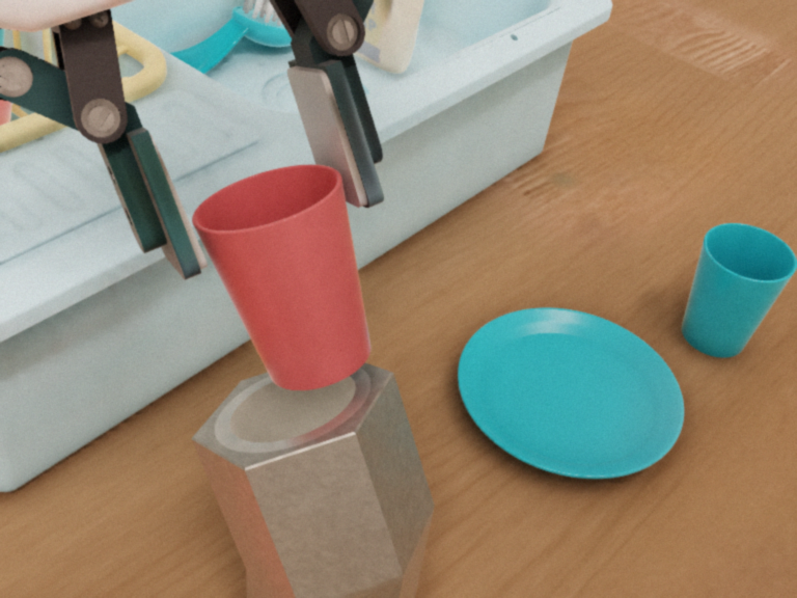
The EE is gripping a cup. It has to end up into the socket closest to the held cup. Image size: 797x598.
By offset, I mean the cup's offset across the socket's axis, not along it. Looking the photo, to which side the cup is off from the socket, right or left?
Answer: Right
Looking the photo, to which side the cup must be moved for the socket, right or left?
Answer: Left
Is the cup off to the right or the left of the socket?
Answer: It's off to the right.
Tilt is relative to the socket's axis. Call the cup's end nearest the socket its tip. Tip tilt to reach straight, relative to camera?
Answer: 5° toward the camera.
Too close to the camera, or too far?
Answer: Too far.
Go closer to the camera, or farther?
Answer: Closer.
